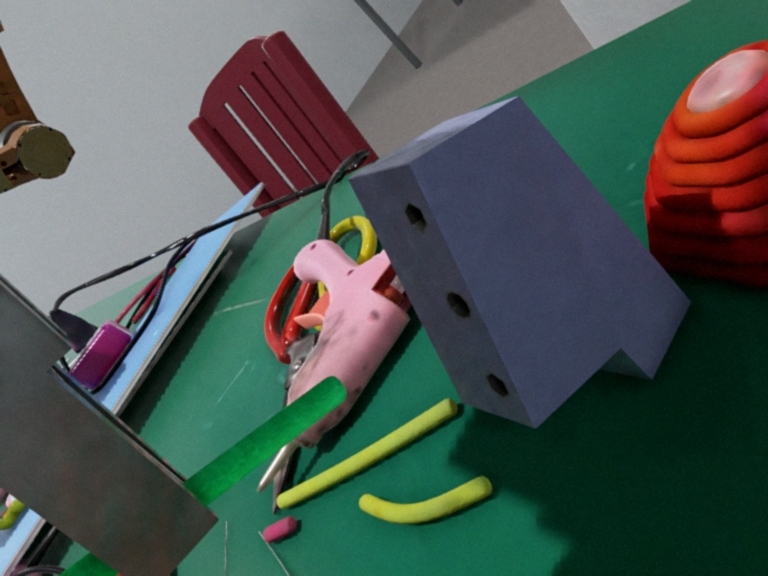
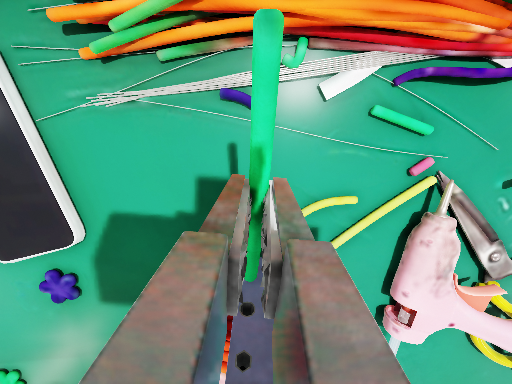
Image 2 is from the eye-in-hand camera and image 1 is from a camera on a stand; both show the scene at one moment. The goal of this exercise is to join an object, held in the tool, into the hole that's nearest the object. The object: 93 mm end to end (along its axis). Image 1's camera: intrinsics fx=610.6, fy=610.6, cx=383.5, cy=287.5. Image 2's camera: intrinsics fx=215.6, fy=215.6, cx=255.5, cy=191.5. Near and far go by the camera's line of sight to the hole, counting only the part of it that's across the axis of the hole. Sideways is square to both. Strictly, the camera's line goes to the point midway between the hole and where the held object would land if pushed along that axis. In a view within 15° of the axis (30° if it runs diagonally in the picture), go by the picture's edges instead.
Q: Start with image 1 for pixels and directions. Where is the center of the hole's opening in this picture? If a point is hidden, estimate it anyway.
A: (458, 305)
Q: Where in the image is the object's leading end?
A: (341, 384)
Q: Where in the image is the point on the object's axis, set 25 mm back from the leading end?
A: (242, 459)
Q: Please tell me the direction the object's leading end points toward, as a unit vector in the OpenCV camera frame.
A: [0.75, -0.53, 0.41]
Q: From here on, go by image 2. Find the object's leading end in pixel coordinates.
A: (250, 277)
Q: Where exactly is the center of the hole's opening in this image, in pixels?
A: (247, 309)
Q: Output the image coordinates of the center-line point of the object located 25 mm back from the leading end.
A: (252, 240)
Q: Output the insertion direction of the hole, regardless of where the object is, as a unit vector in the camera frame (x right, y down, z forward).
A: [-0.07, 0.80, 0.59]
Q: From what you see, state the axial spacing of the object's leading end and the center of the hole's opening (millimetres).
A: 34.5
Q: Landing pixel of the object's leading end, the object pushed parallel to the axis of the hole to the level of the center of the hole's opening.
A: (246, 313)
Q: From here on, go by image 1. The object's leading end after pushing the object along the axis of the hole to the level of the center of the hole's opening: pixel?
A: (455, 297)
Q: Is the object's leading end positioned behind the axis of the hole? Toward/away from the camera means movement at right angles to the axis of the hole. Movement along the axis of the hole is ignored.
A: no
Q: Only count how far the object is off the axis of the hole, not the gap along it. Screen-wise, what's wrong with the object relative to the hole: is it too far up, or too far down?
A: It's too far up on the screen.
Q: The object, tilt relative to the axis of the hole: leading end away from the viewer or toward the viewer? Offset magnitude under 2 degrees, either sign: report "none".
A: none
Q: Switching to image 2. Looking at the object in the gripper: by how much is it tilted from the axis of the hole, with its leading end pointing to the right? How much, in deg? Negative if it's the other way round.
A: 1
